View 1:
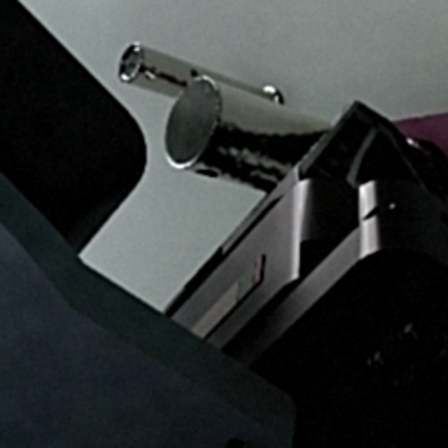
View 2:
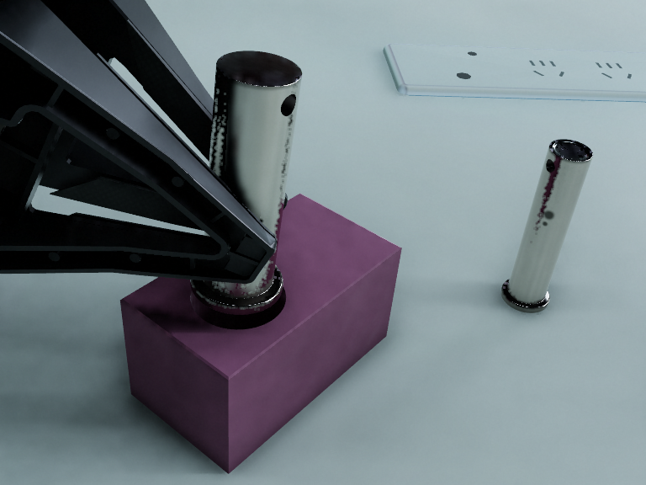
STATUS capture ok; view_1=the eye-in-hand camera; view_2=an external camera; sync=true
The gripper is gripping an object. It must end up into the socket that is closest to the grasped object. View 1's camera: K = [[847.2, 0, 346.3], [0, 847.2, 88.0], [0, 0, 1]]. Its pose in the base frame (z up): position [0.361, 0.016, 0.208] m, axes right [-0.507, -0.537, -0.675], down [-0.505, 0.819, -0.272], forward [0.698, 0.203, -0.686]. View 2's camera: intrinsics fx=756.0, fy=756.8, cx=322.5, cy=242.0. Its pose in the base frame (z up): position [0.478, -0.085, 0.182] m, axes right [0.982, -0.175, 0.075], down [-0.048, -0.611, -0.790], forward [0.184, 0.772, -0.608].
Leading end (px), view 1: (401, 189)
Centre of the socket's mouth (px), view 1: (410, 189)
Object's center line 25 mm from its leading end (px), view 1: (329, 166)
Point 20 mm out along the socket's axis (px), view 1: (359, 173)
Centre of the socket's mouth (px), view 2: (238, 296)
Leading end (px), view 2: (236, 285)
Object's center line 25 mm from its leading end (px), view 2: (244, 210)
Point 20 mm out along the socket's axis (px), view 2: (239, 239)
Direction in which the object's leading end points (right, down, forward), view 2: [-0.15, 0.80, 0.58]
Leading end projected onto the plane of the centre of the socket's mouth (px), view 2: (236, 295)
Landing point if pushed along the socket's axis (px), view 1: (410, 192)

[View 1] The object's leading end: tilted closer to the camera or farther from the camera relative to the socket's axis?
Closer

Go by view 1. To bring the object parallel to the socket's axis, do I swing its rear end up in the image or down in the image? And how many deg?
1 deg down

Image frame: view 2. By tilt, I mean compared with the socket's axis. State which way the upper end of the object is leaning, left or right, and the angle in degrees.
Right, 4 degrees

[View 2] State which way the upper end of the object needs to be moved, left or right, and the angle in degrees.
Left, 4 degrees

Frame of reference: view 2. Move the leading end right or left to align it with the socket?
Right

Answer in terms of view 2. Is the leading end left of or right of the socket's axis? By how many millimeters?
1 mm left

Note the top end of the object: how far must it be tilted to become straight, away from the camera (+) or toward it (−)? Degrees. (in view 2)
-2°

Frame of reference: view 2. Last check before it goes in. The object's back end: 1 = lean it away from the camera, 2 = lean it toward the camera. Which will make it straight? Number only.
2
